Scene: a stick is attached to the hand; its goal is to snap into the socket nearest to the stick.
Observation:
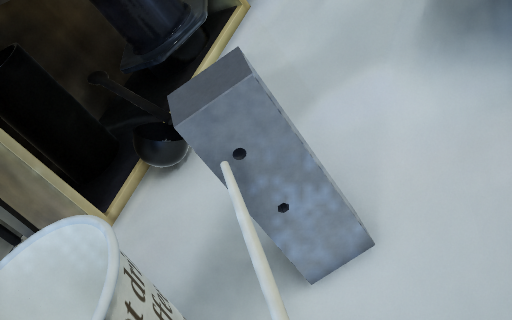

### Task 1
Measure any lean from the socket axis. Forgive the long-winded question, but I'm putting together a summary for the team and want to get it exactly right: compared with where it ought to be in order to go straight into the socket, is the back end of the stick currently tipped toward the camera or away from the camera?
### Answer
Away
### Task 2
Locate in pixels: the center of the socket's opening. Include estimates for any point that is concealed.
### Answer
(239, 154)
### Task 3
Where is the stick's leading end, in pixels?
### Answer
(224, 163)
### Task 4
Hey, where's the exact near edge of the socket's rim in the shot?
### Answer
(237, 148)
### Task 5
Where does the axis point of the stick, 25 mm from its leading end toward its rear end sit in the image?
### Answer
(241, 210)
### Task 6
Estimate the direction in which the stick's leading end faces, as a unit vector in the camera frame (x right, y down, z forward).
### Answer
[-0.29, -0.70, 0.66]
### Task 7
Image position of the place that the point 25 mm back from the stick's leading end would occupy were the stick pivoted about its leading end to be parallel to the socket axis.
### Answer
(236, 199)
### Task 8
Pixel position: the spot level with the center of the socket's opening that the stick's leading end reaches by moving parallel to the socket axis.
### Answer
(222, 159)
